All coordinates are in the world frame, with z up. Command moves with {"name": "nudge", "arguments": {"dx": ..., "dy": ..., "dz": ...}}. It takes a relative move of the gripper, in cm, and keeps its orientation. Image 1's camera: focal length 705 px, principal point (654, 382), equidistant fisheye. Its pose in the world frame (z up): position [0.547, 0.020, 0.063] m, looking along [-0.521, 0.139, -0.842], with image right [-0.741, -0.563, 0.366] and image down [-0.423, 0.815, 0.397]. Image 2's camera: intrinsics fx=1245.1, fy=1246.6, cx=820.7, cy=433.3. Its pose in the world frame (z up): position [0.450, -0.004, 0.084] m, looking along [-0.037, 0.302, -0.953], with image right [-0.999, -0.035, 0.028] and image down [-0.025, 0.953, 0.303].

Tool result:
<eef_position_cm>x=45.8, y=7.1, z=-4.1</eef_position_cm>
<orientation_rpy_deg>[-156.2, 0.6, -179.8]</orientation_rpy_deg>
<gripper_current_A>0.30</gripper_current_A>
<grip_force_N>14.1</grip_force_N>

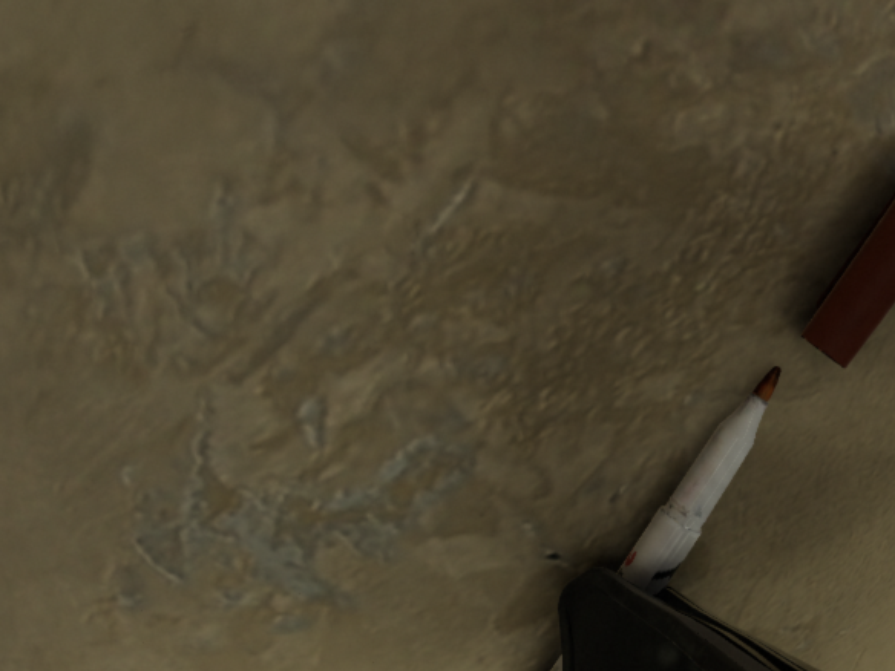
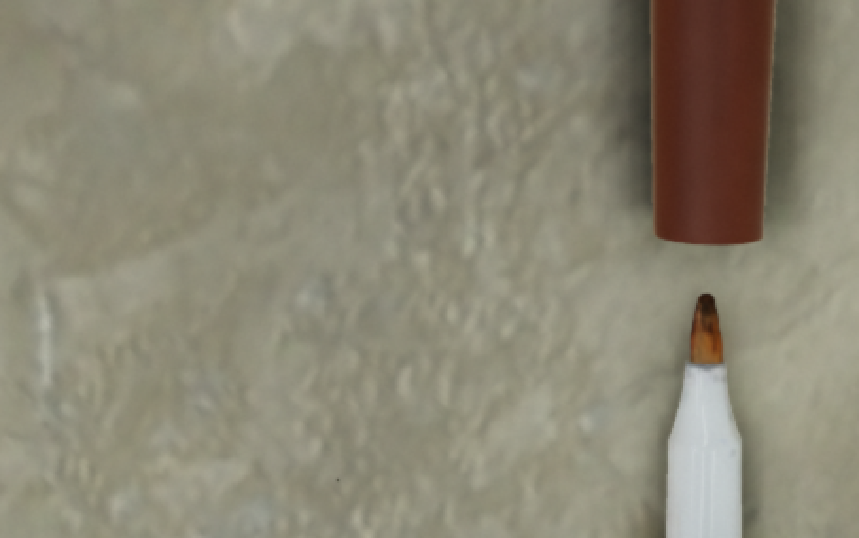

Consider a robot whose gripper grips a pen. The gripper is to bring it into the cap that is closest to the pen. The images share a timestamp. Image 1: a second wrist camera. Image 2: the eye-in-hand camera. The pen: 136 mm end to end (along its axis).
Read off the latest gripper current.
0.30 A

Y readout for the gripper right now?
7.1
